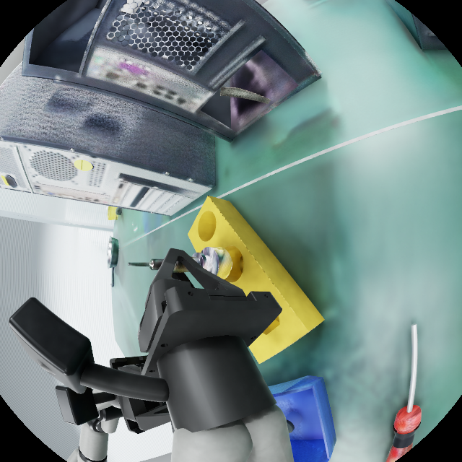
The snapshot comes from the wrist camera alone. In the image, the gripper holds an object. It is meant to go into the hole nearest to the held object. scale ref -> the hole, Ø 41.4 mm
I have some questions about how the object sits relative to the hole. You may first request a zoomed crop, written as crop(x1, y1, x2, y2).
crop(90, 210, 250, 370)
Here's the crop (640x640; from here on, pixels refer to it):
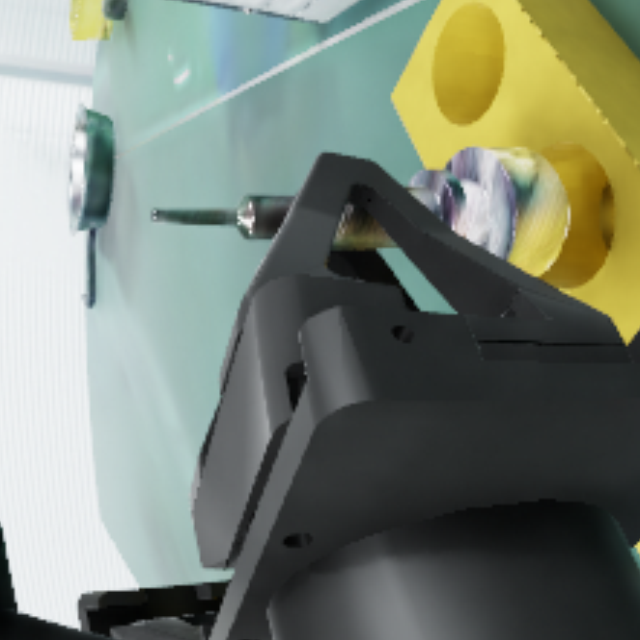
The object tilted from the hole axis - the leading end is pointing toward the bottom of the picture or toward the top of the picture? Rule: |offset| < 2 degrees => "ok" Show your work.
Leading end at (538, 213)
50 mm back along its center line: (382, 216)
If it were straight, that would be at (379, 211)
The difference has a component of 5.4 px toward the bottom of the picture
At about 4.17 px/mm, that's 5.4 / 4.17 = 1.3 mm
Its back end leans asin(1.3 / 50) = 1° that way, so its leading end points toward the top of the picture
Answer: ok
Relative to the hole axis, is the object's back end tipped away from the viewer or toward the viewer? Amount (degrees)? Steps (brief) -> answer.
If it were straight, the object would be seen about 49° from end-on
It's seen about 48° from end-on
Its back end leans 49 - 48 = 1° toward the viewer, so its leading end points away from the viewer
Answer: 1 degree toward
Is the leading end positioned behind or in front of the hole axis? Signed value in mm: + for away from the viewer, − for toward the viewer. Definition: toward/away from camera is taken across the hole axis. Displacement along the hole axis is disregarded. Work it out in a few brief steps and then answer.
Leading end at (538, 213), hole at (561, 215)
Gap along the axis ≈ 5.0 mm
Pushed straight in, it lands at (552, 213)
Its miss has a component of 9.4 px away from the viewer
Scale that way ≈ 2.39 px/mm
Offset = 9.4 / 2.39 = 3.9 mm
Answer: 3.9
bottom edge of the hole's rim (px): (561, 290)
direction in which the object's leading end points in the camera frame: [0.72, 0.09, 0.69]
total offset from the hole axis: 4.0 mm
